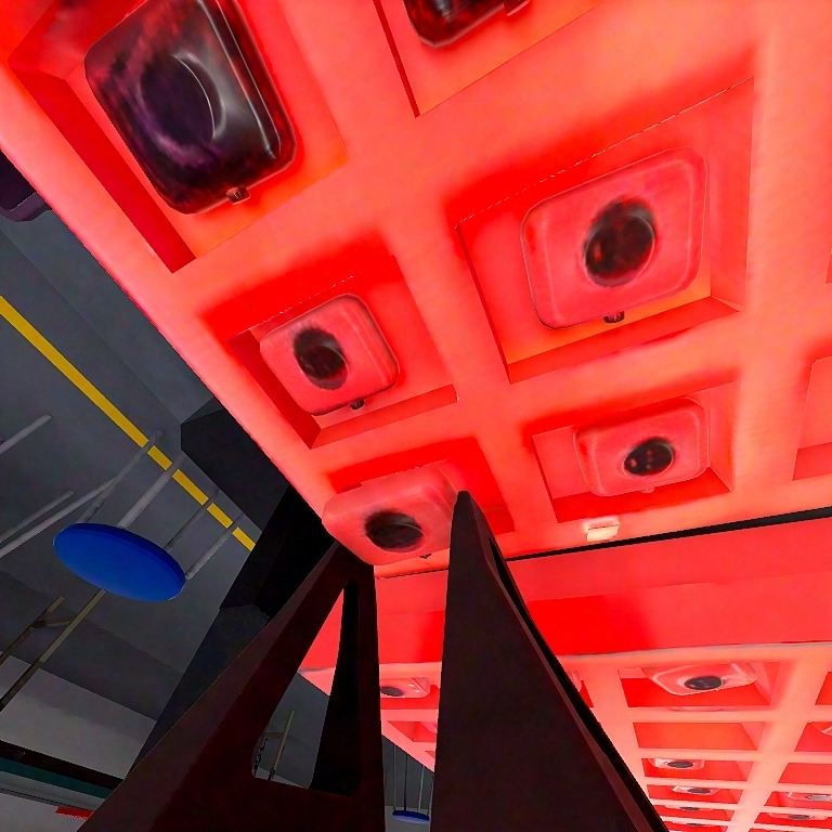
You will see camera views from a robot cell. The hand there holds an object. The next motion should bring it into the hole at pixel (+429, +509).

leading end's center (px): (400, 509)
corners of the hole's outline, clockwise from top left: (338, 487), (481, 448), (517, 530), (390, 554)
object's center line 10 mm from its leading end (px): (399, 538)
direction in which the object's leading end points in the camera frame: [-0.02, -0.64, 0.77]
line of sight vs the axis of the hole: 50°
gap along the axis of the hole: 22.6 mm
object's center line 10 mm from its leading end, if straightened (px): (395, 536)
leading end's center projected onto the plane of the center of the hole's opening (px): (408, 463)
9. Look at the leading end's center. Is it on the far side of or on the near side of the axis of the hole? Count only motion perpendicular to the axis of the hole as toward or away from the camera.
near side
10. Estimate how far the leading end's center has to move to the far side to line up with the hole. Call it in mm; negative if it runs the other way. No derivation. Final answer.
24.5
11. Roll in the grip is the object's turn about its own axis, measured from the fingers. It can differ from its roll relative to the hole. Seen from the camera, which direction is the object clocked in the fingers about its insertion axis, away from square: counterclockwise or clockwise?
clockwise
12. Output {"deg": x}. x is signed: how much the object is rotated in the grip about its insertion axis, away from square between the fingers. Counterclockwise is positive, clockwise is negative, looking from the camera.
{"deg": -3}
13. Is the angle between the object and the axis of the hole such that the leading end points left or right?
left
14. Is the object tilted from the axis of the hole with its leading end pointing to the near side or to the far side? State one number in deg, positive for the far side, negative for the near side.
-5
